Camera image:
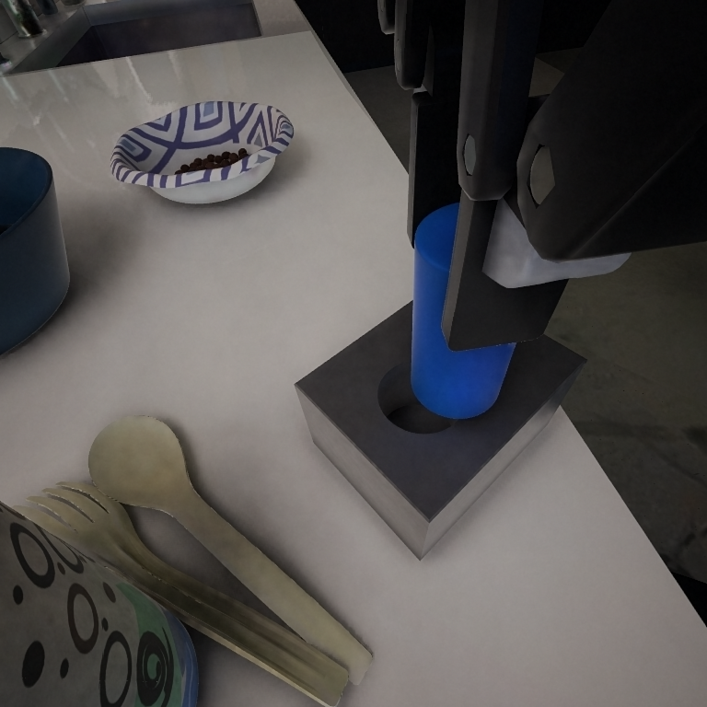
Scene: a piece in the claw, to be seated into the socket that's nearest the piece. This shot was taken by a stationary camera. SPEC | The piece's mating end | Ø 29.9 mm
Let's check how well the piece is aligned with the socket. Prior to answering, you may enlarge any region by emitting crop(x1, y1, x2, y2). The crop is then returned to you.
crop(330, 250, 570, 490)
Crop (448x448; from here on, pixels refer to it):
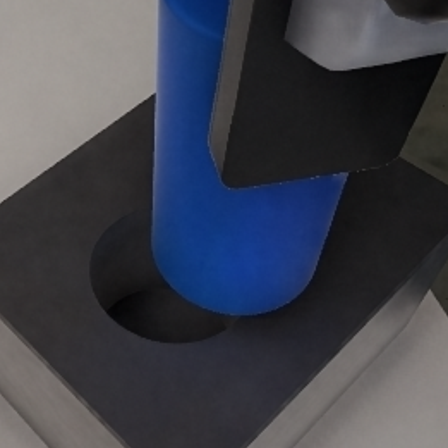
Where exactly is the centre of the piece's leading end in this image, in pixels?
(232, 245)
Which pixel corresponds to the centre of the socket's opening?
(170, 270)
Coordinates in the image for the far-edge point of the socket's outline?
(182, 206)
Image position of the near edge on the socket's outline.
(157, 341)
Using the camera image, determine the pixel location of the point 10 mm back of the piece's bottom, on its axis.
(238, 212)
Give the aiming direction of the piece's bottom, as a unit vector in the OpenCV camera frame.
[0.10, 0.63, 0.77]
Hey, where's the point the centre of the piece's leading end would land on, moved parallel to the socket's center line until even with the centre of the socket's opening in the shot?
(230, 256)
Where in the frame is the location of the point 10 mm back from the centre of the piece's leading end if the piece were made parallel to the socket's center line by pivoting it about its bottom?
(239, 212)
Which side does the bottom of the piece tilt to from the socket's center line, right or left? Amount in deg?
1° right
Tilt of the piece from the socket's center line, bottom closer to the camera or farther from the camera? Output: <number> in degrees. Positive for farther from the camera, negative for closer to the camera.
0
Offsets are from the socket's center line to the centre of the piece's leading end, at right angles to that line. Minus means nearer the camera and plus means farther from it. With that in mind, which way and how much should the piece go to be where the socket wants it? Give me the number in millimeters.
-5.3 mm
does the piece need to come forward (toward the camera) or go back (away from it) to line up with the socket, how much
forward, 5.3 mm
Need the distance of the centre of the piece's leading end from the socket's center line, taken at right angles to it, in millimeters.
11.8
